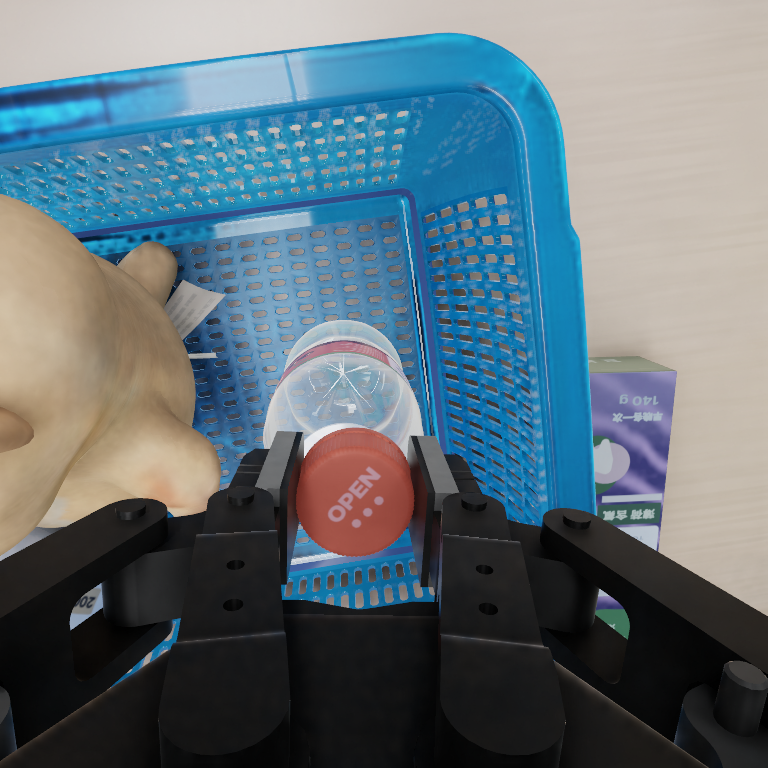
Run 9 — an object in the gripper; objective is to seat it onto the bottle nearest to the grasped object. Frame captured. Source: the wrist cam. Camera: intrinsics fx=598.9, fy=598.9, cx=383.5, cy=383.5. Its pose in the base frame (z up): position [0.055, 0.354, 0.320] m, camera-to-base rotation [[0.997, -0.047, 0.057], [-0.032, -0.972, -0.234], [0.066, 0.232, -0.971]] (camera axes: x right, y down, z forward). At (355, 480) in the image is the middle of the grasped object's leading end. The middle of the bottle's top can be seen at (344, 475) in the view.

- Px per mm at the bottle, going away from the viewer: 3.2
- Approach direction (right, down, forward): [-0.07, -0.23, 0.97]
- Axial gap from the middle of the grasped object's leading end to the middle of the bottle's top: 22 mm
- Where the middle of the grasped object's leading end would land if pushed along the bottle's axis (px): (353, 451)
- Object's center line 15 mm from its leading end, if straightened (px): (356, 505)
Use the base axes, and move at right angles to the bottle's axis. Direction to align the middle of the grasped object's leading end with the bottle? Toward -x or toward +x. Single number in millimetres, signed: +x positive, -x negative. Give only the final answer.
-3
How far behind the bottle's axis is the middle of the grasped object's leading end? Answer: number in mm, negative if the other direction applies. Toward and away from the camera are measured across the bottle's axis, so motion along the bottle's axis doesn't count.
-8
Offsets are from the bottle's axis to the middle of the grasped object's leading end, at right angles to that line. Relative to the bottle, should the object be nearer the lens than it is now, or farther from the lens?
Farther
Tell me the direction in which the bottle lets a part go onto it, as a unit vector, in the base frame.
[0.00, 0.00, -1.00]
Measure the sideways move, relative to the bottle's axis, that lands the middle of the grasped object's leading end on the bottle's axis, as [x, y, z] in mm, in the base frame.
[-3.1, -7.5, 0.0]
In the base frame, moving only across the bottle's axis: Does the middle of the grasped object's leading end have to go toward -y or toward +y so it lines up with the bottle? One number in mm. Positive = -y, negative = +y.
7
